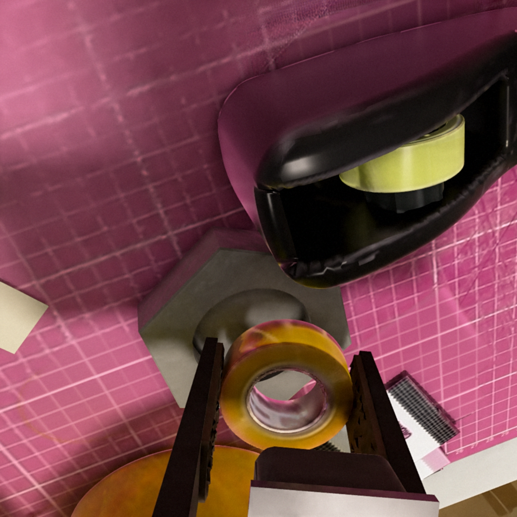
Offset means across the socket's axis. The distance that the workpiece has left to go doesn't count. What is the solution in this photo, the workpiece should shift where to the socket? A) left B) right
A
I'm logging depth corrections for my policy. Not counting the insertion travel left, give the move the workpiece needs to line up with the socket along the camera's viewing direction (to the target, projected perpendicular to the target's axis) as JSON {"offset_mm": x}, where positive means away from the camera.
{"offset_mm": -4}
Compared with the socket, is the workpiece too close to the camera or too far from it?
Too far
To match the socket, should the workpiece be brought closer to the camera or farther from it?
Closer
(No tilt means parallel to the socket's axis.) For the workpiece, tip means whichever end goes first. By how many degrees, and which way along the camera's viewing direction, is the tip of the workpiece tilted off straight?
12° away from the camera
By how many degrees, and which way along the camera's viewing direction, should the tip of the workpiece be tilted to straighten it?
12° toward the camera
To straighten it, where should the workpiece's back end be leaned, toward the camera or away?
It should be leaned away from the camera.
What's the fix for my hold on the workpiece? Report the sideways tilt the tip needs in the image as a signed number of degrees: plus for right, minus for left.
-11°
